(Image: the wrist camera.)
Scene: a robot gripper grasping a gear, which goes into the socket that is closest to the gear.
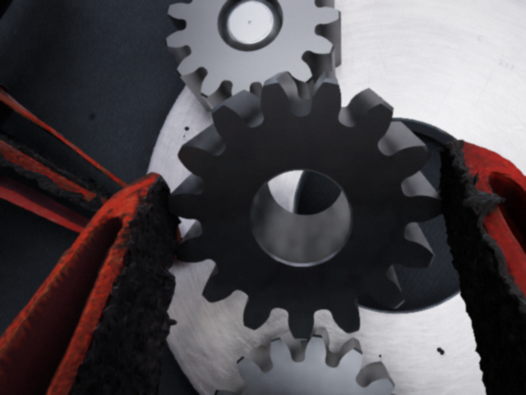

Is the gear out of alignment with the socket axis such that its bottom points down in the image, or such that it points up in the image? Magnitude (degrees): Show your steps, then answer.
Bottom at [305, 178]
20 mm back along its center line: [302, 208]
If it were straight, that would be at [296, 152]
The difference has a component of 53.9 px down in the image
At about 6.02 px/mm, that's 53.9 / 6.02 = 9.0 mm
Its top leans asin(9.0 / 20) = 27° that way, so its bottom points up in the image
Final answer: 27° up

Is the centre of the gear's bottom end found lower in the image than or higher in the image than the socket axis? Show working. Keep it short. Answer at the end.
Bottom at [305, 178], socket at [391, 212]
Gap along the axis ≈ 35.0 mm
Pushed straight in, it lands at [315, 206]
Its miss has a component of 7.4 px up in the image
Scale that way ≈ 3.76 px/mm
Offset = 7.4 / 3.76 = 2.0 mm
Final answer: Higher
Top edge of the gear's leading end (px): [302, 69]
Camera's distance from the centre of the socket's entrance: 13.7 cm
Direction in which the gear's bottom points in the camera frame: [0.11, -0.28, 0.95]
